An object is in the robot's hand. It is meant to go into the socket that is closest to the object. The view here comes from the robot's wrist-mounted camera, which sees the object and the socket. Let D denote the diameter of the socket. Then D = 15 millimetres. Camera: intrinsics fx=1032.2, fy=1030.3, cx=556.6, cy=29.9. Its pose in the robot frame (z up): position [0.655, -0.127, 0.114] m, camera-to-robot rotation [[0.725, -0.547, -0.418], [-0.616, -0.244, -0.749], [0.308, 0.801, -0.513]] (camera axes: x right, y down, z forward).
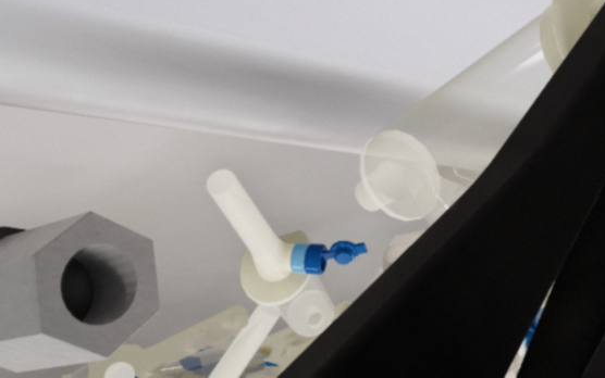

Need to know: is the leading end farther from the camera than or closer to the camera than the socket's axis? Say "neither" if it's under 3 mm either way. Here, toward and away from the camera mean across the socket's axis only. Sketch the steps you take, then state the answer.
Leading end at (369, 195), socket at (100, 284)
Gap along the axis ≈ 79.5 mm
Pushed straight in, it lands at (74, 267)
Its miss has a component of 22.1 px closer to the camera
Scale that way ≈ 5.23 px/mm
Offset = 22.1 / 5.23 = 4.2 mm
So: closer

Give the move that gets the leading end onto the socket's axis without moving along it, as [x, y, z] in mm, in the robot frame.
[-0.9, -5.2, 2.6]

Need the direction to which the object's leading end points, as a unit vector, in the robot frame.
[-0.99, -0.11, -0.13]

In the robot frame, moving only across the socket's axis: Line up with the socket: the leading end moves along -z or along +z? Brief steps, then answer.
Move down in the image ≈ 4.0 mm, along [-0.31, -0.28, 0.91]
Move farther from the camera ≈ 4.2 mm, along [0.09, -0.96, -0.26]
z: 4.0 × 0.91 + 4.2 × -0.26 = 2.5 mm
So: +z

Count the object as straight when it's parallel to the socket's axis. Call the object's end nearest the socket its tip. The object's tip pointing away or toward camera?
away

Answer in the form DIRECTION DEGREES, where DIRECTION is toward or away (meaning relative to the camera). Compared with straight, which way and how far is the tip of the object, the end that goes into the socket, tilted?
away 3

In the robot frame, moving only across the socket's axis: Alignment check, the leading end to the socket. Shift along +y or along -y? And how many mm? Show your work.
Move down in the image ≈ 4.0 mm, along [-0.31, -0.28, 0.91]
Move farther from the camera ≈ 4.2 mm, along [0.09, -0.96, -0.26]
y: 4.0 × -0.28 + 4.2 × -0.96 = -5.2 mm
So: -y, 5.2 mm

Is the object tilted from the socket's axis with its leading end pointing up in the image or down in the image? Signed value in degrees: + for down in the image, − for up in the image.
+13

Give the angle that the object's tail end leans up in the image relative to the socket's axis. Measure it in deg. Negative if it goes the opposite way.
+13

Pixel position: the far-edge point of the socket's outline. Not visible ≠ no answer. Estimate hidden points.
(136, 275)

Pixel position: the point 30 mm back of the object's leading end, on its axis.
(509, 105)

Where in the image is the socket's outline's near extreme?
(61, 293)

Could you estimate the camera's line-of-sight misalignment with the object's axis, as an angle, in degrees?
43°

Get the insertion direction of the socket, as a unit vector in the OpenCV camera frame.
[-0.79, 0.26, 0.56]

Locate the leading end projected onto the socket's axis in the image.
(396, 218)
